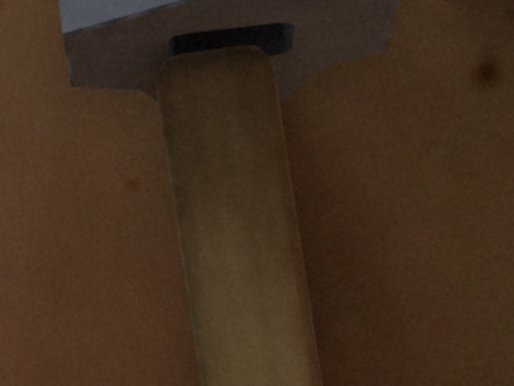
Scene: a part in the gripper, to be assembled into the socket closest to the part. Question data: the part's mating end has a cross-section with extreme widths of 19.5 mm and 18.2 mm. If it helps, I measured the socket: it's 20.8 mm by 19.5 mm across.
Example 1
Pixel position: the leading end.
[212, 66]

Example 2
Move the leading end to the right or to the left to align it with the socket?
right

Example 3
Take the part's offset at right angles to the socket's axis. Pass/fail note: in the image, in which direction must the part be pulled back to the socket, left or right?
Right

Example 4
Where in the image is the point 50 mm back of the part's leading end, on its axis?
[257, 354]

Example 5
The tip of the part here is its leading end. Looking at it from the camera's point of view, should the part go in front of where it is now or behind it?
front

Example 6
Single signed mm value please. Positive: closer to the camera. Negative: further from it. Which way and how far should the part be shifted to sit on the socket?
5.6

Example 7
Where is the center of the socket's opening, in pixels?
[231, 44]

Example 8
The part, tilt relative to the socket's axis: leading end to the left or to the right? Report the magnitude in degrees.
left, 2°

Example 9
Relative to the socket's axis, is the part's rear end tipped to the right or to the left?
right

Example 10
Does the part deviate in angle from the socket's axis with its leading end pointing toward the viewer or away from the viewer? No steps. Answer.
away

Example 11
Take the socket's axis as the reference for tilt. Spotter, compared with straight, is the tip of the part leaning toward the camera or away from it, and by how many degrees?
Away from the camera, 7°

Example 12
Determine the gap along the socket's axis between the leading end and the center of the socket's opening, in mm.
1.8 mm

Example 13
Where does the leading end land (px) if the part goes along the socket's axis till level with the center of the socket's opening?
[211, 56]

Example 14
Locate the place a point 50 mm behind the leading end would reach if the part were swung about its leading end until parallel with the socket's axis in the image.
[249, 363]

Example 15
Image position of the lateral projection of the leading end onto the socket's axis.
[232, 54]
